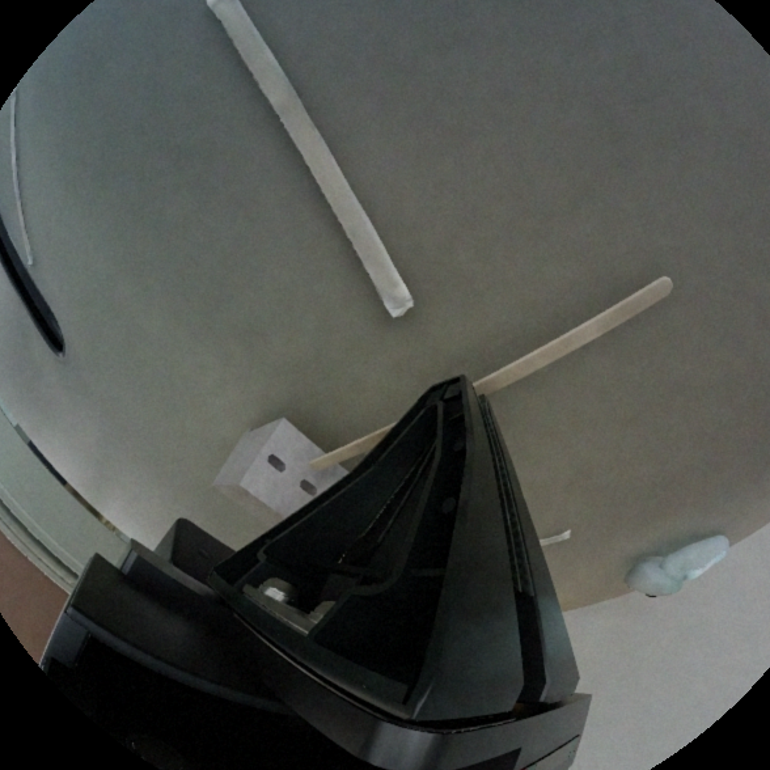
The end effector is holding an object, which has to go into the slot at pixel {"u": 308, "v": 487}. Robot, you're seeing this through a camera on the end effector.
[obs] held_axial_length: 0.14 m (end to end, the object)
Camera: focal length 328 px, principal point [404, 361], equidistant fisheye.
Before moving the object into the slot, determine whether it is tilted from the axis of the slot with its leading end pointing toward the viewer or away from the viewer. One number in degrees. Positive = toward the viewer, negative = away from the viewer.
9

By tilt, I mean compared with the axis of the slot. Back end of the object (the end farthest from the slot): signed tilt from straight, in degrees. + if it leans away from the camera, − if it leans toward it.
9°

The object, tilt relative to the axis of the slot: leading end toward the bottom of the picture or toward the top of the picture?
Down

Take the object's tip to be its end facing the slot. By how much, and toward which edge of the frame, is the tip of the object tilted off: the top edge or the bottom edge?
10° toward the bottom edge

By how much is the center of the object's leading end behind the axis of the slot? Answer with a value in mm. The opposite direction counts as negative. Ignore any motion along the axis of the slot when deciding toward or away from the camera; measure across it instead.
0.1

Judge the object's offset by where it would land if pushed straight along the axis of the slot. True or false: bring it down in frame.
True

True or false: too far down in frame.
False

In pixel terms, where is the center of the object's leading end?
[311, 467]

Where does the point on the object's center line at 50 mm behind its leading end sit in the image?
[404, 426]

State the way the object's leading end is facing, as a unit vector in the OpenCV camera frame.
[-0.77, 0.46, 0.45]

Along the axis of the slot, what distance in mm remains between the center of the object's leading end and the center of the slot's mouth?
4.2 mm

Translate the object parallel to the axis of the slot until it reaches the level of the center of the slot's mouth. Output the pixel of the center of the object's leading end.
[306, 468]

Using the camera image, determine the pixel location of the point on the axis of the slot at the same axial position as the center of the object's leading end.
[313, 487]
